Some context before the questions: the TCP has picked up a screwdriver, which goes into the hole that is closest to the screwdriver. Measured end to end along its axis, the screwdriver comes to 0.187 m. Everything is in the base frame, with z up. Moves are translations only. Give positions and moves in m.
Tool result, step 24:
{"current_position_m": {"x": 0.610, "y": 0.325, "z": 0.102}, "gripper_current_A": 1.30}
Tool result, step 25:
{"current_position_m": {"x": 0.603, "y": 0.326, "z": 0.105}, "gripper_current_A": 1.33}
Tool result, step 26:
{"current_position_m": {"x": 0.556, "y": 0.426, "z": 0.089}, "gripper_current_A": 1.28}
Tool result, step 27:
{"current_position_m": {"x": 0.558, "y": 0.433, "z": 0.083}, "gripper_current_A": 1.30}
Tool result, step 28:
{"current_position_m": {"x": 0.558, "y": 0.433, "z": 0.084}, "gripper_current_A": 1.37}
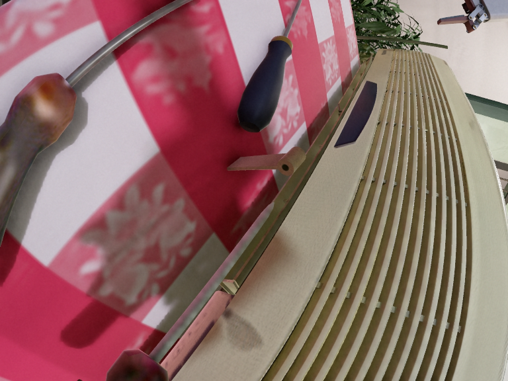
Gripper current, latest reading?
1.37 A
